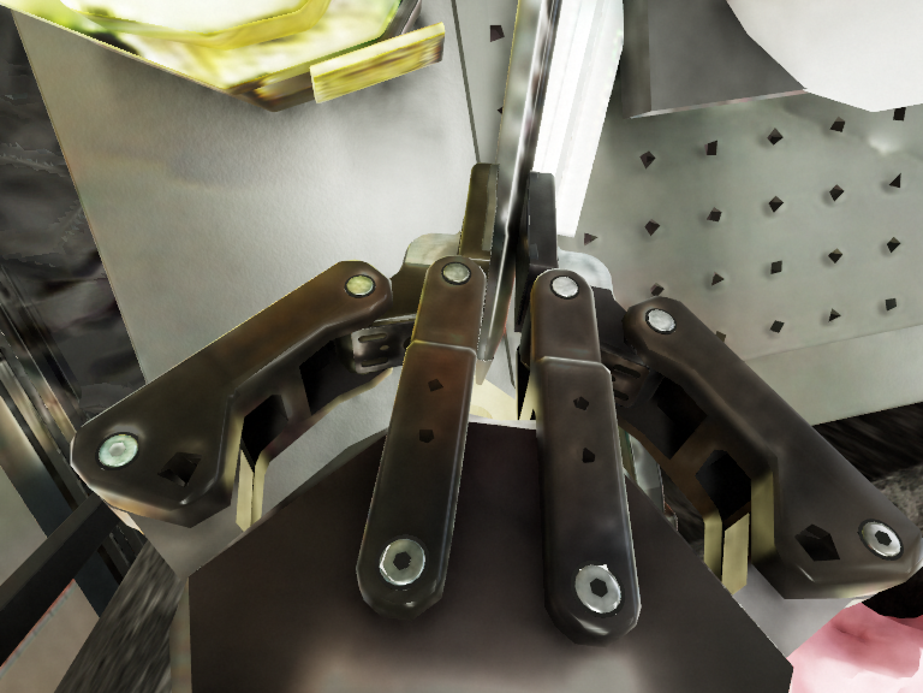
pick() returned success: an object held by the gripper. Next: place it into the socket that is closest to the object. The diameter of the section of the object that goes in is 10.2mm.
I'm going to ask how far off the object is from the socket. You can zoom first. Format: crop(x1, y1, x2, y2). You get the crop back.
crop(350, 240, 550, 440)
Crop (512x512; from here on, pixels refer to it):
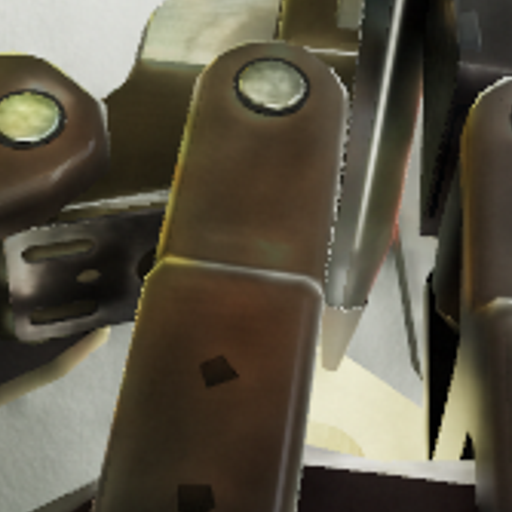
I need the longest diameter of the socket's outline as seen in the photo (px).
109 px
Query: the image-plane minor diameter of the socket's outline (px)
79 px
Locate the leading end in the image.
x=330, y=366
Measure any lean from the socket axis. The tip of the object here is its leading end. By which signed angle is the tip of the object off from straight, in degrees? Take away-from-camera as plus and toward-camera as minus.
-11°
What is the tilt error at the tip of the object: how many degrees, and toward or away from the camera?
11° toward the camera
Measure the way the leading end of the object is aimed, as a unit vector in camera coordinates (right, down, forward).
[-0.12, 0.88, 0.46]
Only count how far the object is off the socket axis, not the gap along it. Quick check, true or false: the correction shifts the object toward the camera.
True
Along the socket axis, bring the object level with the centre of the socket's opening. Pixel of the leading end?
x=318, y=448
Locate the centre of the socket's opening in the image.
x=311, y=459
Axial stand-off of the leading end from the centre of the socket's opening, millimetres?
14.2 mm
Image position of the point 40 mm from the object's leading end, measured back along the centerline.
x=380, y=56
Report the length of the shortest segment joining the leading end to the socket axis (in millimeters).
2.3 mm
